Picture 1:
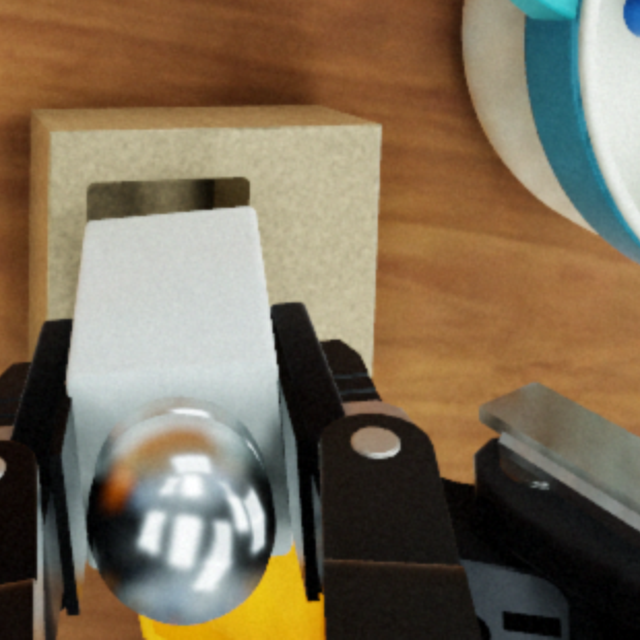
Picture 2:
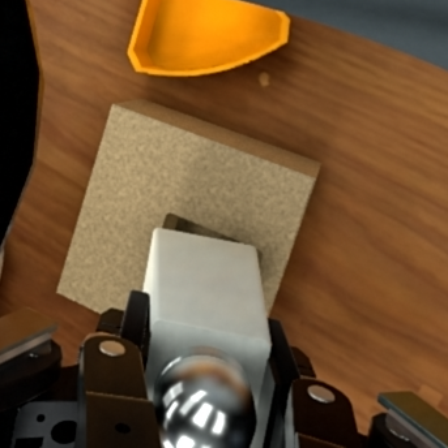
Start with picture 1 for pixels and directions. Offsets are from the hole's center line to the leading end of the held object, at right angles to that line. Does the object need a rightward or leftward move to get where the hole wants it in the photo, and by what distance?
Rightward, 1.5 mm
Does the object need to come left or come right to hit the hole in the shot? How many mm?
Right, 1.5 mm
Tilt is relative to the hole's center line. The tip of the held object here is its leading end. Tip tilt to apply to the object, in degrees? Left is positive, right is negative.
+15.9°
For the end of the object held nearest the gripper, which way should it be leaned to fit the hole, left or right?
right
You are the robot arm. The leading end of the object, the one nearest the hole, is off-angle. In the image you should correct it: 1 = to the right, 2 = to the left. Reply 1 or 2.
2
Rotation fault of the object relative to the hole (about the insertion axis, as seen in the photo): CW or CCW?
CCW
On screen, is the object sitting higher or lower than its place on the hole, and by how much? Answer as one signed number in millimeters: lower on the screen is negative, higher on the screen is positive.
-2.6 mm
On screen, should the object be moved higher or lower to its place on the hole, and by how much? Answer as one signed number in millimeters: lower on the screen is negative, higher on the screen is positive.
+2.6 mm
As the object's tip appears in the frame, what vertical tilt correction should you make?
Tip tilted down
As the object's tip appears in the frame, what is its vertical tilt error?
Tip tilted up
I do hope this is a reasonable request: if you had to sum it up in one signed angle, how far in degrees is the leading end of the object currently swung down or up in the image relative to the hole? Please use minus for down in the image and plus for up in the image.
+2.2°
